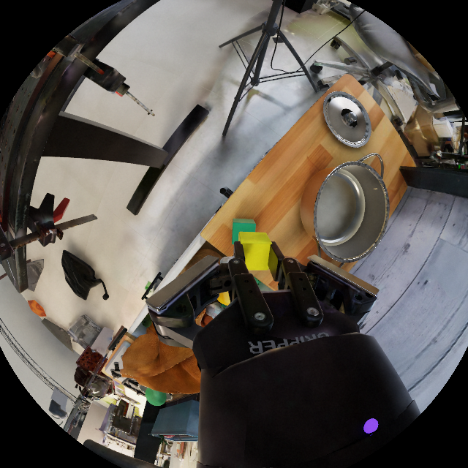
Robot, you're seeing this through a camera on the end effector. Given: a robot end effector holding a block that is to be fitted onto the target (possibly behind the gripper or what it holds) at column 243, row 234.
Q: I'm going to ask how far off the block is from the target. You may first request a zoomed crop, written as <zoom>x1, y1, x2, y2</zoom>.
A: <zoom>200, 180, 300, 280</zoom>
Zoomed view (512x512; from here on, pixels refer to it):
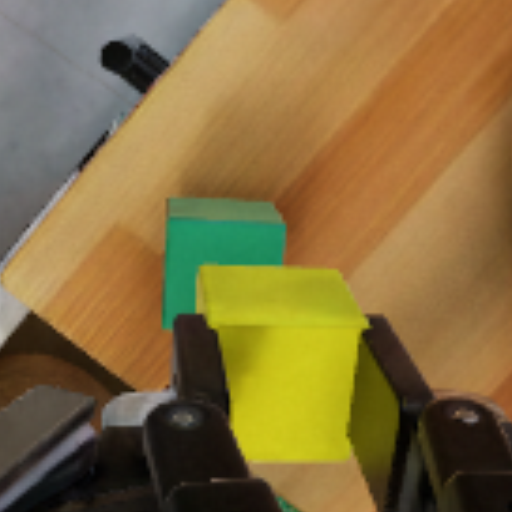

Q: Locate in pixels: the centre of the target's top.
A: [223, 278]

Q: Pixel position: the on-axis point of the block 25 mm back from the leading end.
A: [280, 385]

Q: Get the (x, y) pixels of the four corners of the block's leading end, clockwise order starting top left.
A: [198, 262], [339, 267], [323, 391], [189, 389]

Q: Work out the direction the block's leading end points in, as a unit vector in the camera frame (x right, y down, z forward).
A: [-0.04, -0.36, 0.93]

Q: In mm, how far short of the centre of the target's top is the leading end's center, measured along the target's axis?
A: Hard to tell from this far: roughly 21 to 45 mm. A closer look would settle it.

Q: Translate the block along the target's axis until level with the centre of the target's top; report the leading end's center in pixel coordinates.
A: [248, 281]

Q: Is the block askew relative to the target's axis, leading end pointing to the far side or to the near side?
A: Near side

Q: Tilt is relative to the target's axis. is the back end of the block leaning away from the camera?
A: yes

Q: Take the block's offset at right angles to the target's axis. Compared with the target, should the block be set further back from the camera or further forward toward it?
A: Further forward

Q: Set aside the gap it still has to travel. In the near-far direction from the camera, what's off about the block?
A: It's too far from the camera.

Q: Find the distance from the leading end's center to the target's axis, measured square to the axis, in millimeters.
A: 6 mm
